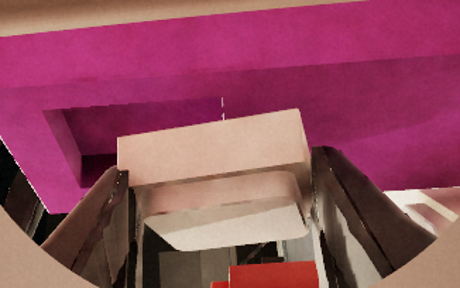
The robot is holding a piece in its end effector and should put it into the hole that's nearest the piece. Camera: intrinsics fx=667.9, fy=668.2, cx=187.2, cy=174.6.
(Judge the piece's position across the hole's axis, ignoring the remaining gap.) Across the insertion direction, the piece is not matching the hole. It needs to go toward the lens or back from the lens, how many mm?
Back from the lens, 6.3 mm.

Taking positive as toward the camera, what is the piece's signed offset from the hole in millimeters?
+6.3 mm

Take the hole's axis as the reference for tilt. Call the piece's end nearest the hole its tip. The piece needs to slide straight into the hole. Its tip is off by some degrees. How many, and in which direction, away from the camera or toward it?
6 degrees, toward the camera.

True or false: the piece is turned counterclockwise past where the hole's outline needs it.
True

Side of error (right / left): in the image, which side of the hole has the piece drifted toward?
Right

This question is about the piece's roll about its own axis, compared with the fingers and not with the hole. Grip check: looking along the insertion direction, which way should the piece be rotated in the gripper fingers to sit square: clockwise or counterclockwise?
Clockwise

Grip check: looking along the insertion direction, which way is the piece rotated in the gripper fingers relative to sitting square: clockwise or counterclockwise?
Counterclockwise
